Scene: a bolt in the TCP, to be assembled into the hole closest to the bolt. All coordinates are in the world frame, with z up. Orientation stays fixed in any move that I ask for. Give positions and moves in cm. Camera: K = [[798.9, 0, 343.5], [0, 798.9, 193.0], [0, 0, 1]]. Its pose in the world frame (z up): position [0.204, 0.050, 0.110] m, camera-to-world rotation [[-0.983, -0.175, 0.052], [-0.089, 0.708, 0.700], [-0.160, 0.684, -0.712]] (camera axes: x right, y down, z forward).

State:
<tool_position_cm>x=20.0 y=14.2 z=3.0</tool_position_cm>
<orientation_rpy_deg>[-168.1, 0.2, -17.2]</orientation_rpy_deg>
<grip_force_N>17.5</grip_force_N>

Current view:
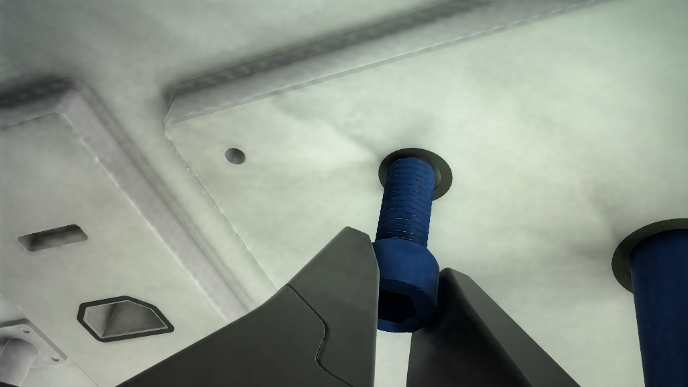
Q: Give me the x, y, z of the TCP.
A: x=20.0 y=14.2 z=3.0
